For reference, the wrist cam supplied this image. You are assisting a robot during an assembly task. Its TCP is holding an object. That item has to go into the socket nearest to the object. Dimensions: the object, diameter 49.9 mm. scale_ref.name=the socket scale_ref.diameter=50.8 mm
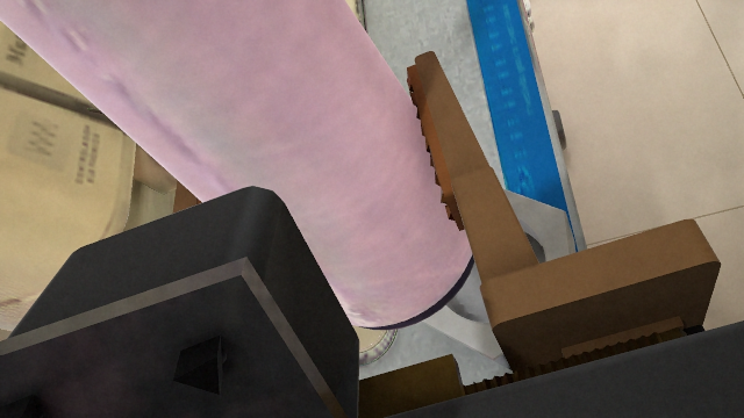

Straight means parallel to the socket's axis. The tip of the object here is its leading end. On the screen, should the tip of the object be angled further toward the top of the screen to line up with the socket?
Yes
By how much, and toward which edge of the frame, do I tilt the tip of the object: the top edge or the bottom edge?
9° toward the top edge
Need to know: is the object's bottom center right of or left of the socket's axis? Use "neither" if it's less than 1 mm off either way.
Left
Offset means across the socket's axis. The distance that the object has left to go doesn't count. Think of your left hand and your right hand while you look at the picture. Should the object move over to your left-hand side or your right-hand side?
It should move over to the right-hand side.
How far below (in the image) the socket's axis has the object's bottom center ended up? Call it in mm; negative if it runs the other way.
23
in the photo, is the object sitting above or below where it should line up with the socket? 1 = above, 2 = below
2
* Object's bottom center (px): [393, 246]
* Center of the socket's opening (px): [486, 265]
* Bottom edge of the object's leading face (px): [389, 331]
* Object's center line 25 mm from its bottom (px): [354, 200]
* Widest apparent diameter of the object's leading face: 175 px
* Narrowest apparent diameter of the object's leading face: 145 px
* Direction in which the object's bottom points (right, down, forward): [0.40, 0.48, 0.78]
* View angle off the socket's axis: 19°
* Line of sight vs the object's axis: 35°
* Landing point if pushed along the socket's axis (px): [484, 318]
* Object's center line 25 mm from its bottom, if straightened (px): [355, 215]
